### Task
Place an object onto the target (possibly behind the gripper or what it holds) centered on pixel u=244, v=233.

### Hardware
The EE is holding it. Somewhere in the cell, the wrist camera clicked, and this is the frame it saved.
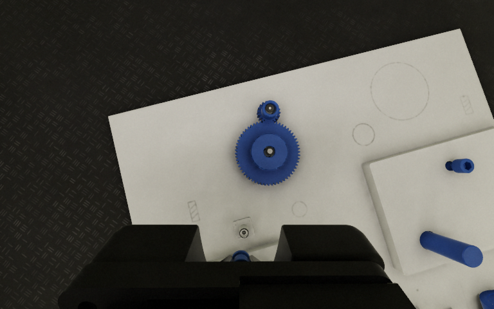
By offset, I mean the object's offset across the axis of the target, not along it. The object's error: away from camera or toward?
Away from the camera.

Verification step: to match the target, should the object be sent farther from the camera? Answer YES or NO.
NO

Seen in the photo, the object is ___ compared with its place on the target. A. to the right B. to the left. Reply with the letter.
B

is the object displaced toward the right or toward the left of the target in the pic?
toward the left

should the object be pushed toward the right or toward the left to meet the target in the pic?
toward the right
